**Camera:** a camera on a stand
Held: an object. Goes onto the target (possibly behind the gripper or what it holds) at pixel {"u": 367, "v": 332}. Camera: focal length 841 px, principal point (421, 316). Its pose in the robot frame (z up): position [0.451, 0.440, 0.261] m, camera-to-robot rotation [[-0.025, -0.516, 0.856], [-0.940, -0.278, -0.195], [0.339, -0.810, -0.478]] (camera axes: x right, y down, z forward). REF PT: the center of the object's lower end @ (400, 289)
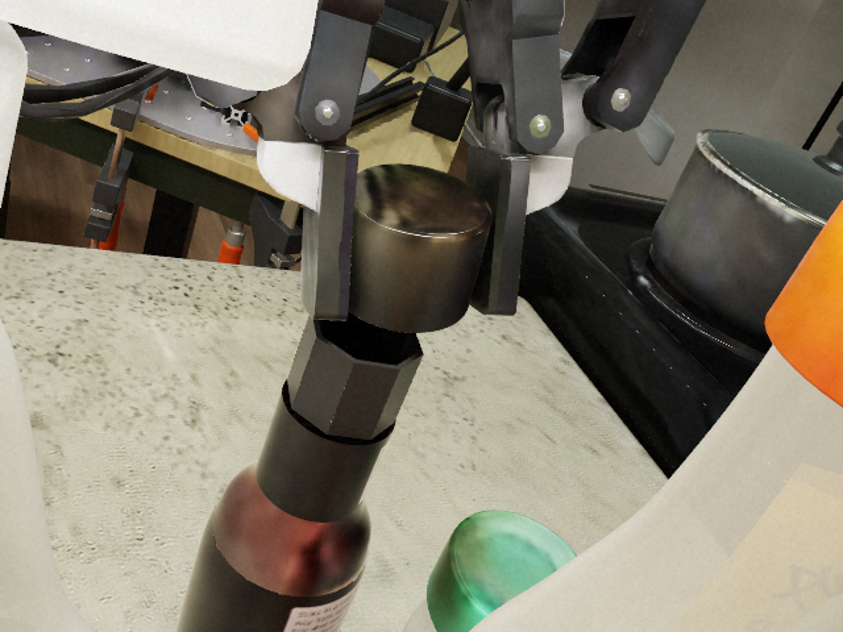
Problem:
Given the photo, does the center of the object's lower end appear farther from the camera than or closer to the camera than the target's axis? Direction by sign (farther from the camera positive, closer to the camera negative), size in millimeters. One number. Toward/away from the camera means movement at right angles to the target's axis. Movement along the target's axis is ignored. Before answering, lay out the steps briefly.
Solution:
Lower end at (400, 289), target at (367, 332)
Gap along the axis ≈ 11.0 mm
Pushed straight on, it lands at (385, 326)
Its miss has a component of 11.7 px farther from the camera
Scale that way ≈ 2.09 px/mm
Offset = 11.7 / 2.09 = 5.6 mm
Final answer: +5.6
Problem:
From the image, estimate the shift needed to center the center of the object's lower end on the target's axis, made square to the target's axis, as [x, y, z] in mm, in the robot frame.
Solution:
[-4.9, 4.6, 0.0]
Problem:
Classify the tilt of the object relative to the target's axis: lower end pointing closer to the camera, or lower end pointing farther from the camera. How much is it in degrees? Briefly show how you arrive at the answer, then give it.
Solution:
Lower end at (400, 289)
20 mm back along its center line: (416, 217)
If it were straight, that would be at (428, 217)
The difference has a component of 3.7 px closer to the camera
At about 1.68 px/mm, that's 3.7 / 1.68 = 2.2 mm
Its back end leans asin(2.2 / 20) = 6° that way, so its lower end points farther from the camera
Final answer: Farther, 6°
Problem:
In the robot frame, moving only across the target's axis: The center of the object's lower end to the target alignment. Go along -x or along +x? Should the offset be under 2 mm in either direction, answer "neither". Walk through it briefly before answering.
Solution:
Move right ≈ -3.7 mm, along [-0.17, -0.98, 0.00]
Move farther from the camera ≈ -5.6 mm, along [0.98, -0.17, 0.00]
x: -3.7 × -0.17 + -5.6 × 0.98 = -4.9 mm
Final answer: -x
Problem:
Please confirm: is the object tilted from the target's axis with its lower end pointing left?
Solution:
No
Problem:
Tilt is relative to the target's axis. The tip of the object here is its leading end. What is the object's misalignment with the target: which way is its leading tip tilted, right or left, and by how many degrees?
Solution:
Right, 8 degrees
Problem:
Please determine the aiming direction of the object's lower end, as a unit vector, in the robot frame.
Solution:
[0.09, -0.15, -0.98]
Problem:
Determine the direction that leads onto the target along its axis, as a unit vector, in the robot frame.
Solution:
[0.00, 0.00, -1.00]
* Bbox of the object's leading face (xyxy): [330, 250, 468, 334]
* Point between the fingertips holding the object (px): (403, 309)
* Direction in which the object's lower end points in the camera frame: [-0.19, 0.80, 0.57]
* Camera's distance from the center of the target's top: 20.2 cm
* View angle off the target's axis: 59°
